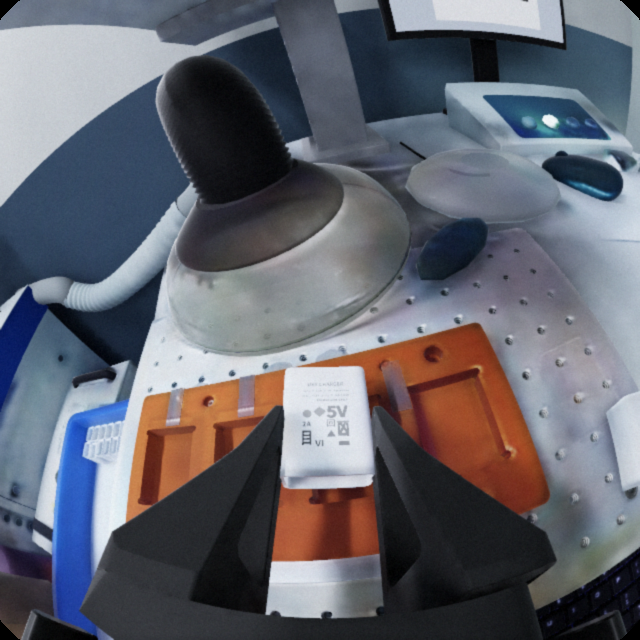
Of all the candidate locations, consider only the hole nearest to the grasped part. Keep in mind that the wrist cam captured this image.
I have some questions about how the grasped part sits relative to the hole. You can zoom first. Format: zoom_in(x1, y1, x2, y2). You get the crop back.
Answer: zoom_in(230, 340, 420, 530)
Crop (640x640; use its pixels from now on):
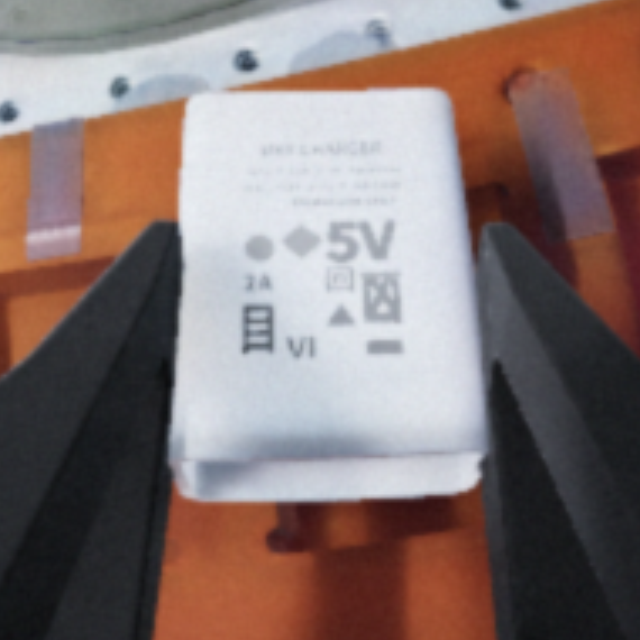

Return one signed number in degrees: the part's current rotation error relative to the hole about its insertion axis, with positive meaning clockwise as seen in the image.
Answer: 4

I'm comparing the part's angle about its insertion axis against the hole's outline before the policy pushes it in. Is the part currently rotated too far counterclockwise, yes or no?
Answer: No.

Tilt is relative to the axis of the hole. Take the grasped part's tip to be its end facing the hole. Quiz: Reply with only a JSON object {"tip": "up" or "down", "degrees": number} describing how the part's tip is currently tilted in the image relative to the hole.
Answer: {"tip": "down", "degrees": 2}

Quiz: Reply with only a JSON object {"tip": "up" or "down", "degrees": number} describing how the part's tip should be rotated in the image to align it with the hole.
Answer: {"tip": "up", "degrees": 2}

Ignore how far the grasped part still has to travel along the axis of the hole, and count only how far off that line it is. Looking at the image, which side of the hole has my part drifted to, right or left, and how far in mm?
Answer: Left, 8.1 mm

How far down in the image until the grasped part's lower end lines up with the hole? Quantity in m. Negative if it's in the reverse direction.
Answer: 0.0039

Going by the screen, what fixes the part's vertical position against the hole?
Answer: Bring it lower

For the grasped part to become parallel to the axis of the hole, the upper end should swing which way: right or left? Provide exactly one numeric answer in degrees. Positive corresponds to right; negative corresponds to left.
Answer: -15

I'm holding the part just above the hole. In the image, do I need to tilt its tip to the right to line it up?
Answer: Yes

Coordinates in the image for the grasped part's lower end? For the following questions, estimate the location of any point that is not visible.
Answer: (321, 328)

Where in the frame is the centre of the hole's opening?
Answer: (393, 364)

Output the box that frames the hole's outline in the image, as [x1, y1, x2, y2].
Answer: [241, 177, 572, 557]

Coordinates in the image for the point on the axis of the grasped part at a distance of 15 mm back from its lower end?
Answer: (324, 284)

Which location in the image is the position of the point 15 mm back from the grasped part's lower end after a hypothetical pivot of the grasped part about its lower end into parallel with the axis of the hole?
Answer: (291, 290)

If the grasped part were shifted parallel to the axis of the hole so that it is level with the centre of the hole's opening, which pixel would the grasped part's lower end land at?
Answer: (332, 342)

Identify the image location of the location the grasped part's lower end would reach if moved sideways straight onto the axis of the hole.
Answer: (384, 351)

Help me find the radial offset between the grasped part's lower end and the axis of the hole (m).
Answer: 0.0090
